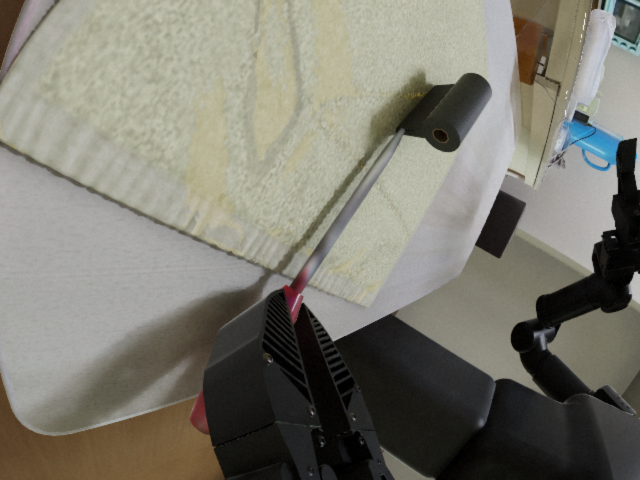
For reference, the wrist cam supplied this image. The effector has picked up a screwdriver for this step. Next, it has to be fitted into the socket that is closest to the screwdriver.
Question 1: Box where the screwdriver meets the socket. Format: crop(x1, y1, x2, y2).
crop(350, 70, 470, 190)
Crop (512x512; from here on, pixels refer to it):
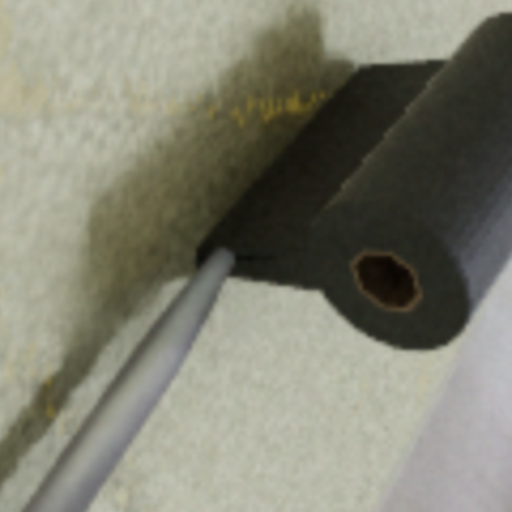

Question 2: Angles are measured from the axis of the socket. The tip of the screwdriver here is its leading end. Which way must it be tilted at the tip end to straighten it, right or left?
right

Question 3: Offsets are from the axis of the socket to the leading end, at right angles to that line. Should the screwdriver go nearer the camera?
Yes

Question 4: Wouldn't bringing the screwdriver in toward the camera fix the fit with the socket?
Yes

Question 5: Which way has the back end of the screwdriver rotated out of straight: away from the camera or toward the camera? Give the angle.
Away from the camera, 5°

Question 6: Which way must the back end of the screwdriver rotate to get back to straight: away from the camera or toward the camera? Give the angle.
Toward the camera, 5°

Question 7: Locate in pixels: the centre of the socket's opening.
[385, 279]

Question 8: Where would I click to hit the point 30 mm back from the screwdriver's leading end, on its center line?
[103, 434]

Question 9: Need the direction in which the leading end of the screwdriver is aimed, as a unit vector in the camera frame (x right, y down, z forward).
[0.56, -0.81, 0.17]

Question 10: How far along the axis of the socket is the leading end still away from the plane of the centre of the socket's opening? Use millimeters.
2.4 mm

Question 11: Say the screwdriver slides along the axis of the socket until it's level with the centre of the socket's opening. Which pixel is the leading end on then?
[236, 243]

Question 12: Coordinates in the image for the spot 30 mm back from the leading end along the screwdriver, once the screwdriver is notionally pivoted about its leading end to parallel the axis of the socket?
[90, 410]
